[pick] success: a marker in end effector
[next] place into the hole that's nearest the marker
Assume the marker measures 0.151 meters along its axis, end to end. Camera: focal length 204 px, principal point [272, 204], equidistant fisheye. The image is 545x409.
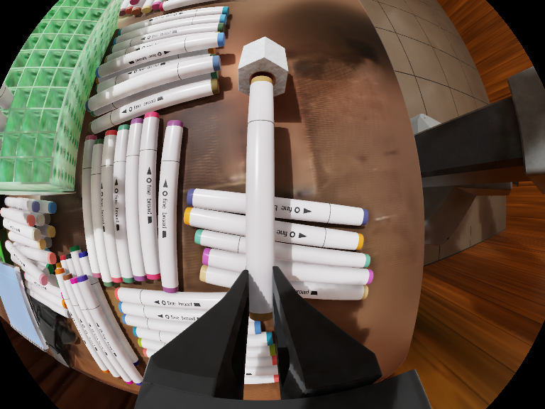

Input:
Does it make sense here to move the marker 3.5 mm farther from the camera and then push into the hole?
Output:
No. Tilt the marker's rear end 18° closer to the camera, pivoting on its leading end. Then make that move, and guide it straight in.
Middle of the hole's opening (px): [262, 80]
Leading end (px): [261, 80]
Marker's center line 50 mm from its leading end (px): [260, 146]
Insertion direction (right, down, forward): [-0.02, -0.91, 0.41]
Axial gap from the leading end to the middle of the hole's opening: 5.9 mm
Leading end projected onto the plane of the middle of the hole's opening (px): [262, 76]
